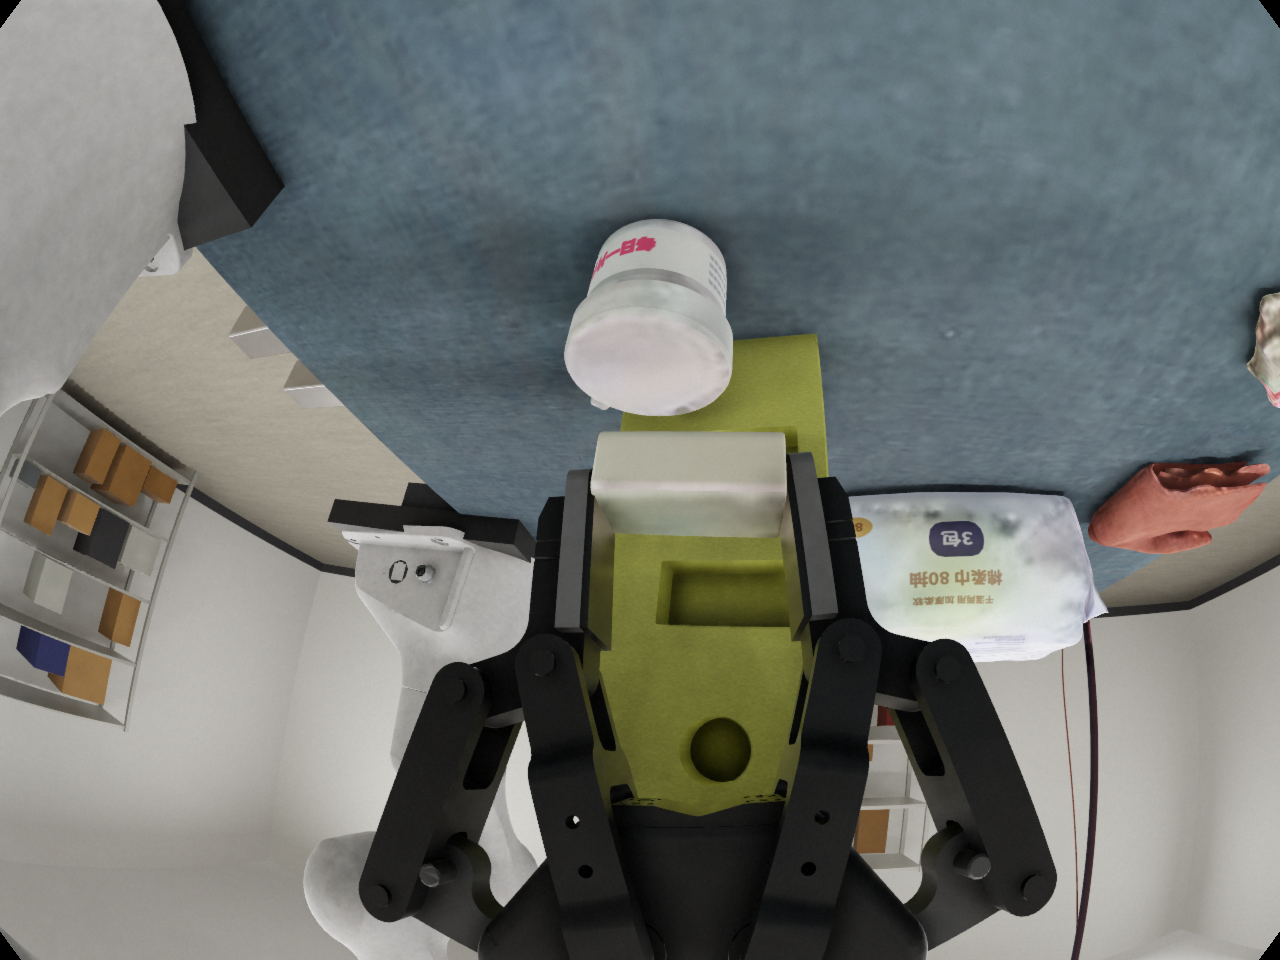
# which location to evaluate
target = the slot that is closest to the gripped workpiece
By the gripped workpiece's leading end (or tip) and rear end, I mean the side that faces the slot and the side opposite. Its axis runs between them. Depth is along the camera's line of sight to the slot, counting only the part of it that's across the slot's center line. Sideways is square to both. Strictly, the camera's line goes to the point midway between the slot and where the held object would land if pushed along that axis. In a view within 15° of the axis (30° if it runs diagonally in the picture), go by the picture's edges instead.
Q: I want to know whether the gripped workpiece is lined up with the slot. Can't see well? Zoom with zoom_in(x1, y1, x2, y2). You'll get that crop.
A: zoom_in(550, 420, 820, 690)
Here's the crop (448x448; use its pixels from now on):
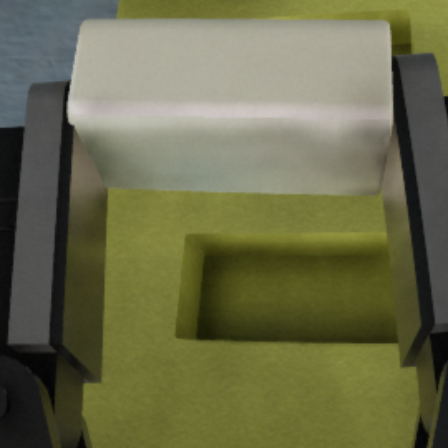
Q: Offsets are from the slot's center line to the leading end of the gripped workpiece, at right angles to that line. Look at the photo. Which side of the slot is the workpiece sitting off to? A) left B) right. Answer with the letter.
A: B
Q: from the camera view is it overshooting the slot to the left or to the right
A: to the right
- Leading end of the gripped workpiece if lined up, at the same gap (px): (239, 201)
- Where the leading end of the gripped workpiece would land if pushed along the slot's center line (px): (296, 245)
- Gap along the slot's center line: 48.4 mm
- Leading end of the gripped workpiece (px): (243, 148)
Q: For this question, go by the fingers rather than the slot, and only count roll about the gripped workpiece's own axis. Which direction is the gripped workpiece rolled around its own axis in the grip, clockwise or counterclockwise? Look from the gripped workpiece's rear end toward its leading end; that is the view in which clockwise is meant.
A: Clockwise
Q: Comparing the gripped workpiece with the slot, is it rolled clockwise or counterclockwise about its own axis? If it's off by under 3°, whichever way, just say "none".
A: none
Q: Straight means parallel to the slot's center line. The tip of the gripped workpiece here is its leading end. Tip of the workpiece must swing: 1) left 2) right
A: 2
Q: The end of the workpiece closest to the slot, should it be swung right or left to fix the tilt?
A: It should be swung right.
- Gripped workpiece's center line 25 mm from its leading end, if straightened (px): (199, 68)
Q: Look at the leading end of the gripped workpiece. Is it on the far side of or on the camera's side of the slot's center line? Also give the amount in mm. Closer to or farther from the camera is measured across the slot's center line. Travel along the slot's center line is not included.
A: Far side, 7.3 mm
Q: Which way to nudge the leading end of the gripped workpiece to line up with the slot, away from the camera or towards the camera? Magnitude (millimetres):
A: Towards, 7.3 mm
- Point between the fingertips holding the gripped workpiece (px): (236, 133)
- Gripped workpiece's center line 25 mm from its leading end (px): (229, 64)
